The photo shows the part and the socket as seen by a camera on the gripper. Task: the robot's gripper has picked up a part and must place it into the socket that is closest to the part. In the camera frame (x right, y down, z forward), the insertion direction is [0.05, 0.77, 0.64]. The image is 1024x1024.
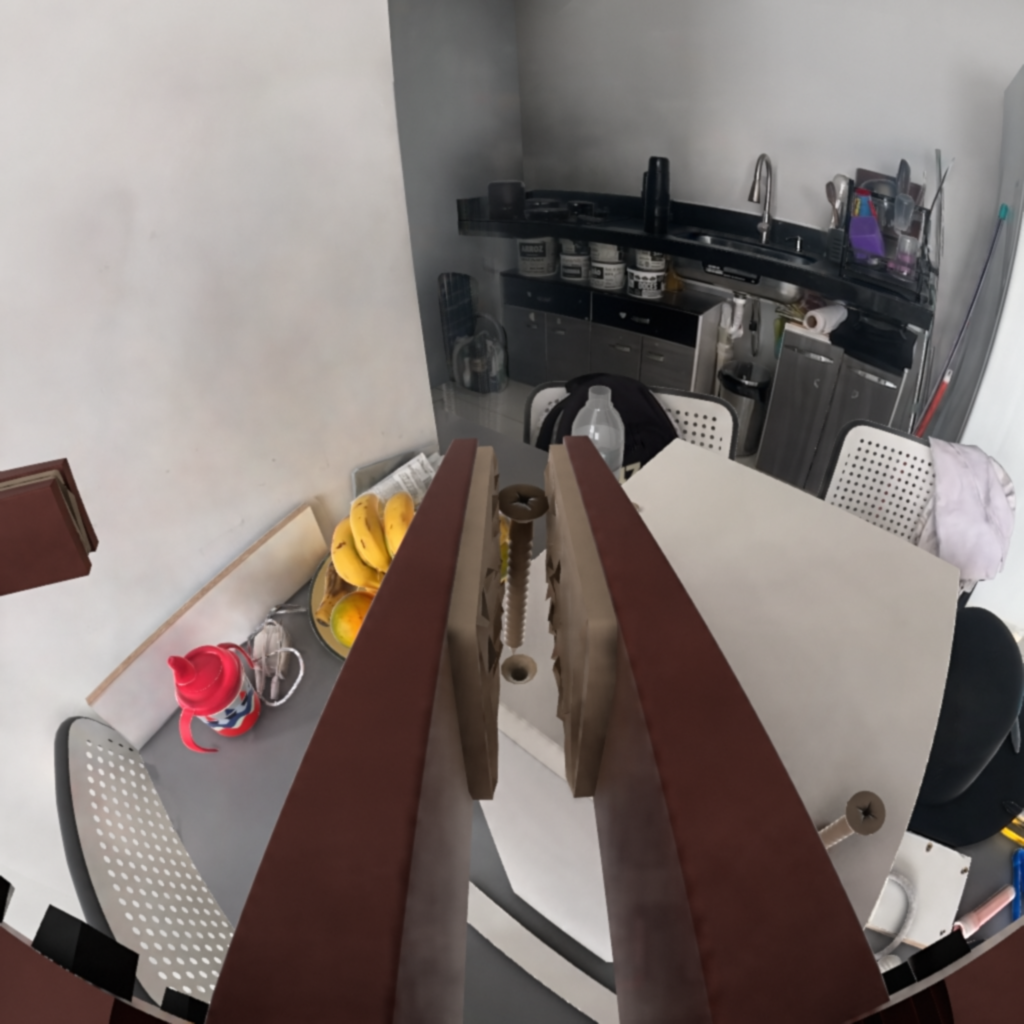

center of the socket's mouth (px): (519, 668)
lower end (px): (513, 654)
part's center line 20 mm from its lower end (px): (517, 583)
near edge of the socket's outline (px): (520, 682)
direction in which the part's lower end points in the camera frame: [-0.04, 0.77, 0.64]
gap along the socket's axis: 13 mm
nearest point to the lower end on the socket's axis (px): (516, 632)
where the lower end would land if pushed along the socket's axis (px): (516, 689)
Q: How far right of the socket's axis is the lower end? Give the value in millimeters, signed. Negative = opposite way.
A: -1
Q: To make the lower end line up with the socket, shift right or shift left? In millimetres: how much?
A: 1 mm right
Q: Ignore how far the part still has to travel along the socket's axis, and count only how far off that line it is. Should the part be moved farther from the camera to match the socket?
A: Yes
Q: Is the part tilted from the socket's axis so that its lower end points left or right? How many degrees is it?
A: 5° left
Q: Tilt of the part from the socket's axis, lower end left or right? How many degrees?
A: 5° left
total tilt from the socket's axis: 5°
